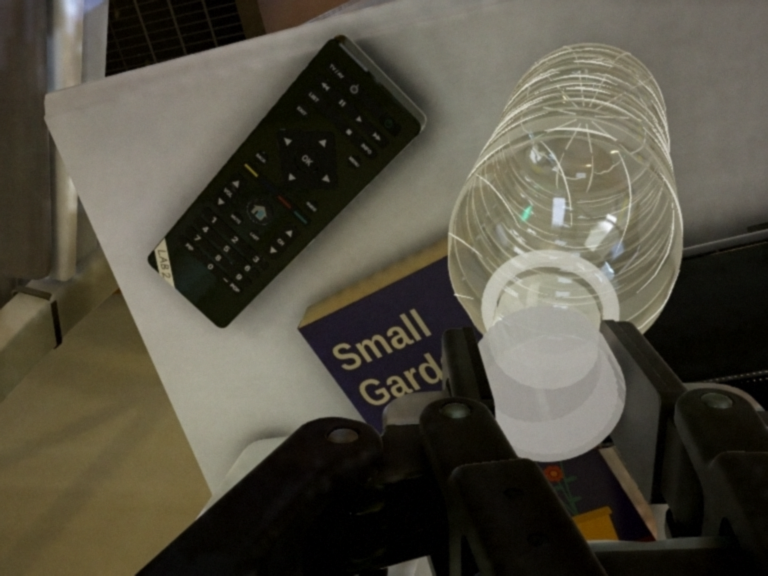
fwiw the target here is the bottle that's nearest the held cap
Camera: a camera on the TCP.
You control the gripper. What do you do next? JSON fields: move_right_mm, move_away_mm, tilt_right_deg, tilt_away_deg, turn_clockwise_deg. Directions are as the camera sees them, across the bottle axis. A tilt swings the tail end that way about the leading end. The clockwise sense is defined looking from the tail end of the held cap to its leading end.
{"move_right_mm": -0.3, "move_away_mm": 0.5, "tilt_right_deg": -15, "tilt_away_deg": 8, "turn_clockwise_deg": 0}
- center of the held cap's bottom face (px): [539, 369]
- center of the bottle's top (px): [543, 344]
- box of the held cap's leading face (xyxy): [470, 304, 609, 429]
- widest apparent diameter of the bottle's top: 111 px
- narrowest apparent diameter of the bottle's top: 92 px
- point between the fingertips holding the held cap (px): [533, 366]
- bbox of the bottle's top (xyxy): [489, 296, 599, 389]
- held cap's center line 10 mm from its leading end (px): [549, 392]
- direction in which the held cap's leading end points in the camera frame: [0.00, -0.37, 0.93]
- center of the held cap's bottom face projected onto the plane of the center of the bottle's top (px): [544, 342]
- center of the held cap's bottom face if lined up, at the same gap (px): [538, 370]
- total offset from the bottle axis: 0.6 mm
